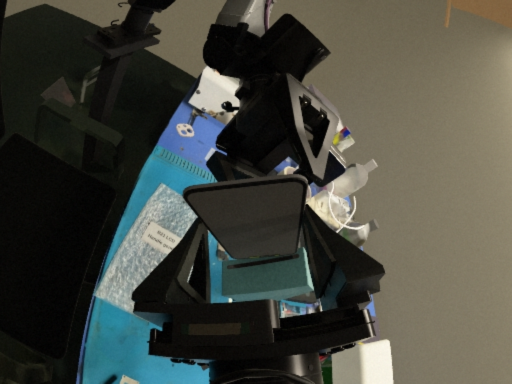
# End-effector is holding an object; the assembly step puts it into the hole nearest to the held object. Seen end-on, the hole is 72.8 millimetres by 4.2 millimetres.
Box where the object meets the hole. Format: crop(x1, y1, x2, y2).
crop(110, 110, 330, 330)
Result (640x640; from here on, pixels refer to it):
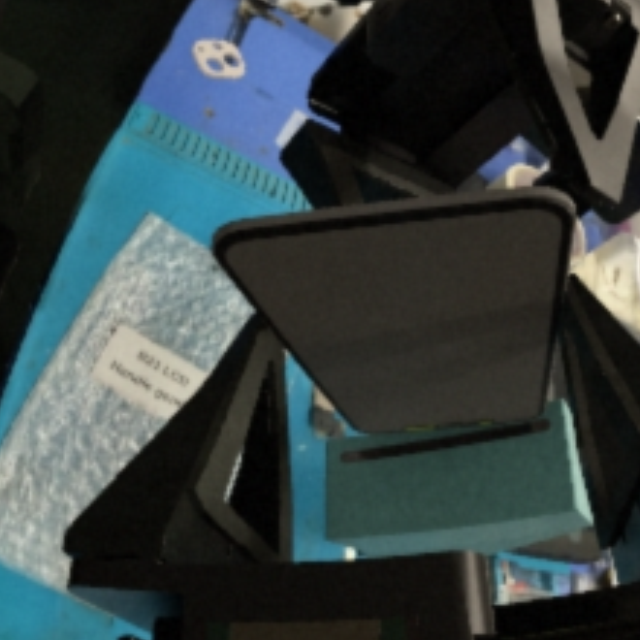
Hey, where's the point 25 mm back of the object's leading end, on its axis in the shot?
(443, 406)
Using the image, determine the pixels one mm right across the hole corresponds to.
2.4
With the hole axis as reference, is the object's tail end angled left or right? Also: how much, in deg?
15° right
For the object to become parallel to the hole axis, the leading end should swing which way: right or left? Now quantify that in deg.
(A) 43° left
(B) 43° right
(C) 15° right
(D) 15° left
C
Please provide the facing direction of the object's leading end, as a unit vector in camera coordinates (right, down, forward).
[0.12, 0.52, 0.84]
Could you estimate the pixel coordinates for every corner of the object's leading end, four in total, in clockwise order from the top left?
(368, 427), (531, 412), (532, 421), (368, 435)
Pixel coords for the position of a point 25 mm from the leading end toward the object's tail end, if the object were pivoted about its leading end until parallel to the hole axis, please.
(424, 403)
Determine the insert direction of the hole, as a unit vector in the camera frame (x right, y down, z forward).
[0.37, 0.53, 0.76]
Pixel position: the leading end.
(449, 425)
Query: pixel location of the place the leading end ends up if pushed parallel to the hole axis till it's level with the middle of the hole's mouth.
(456, 431)
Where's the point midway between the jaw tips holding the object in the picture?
(414, 309)
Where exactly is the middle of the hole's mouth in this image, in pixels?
(439, 443)
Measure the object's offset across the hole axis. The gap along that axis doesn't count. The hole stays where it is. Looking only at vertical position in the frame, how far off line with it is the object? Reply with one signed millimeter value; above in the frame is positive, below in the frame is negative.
+4 mm
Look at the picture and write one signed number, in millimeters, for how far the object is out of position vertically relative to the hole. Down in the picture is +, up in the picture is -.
-4 mm
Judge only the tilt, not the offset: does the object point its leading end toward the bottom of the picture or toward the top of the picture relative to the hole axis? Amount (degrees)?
3° up
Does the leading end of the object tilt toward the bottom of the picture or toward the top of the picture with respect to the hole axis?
Up
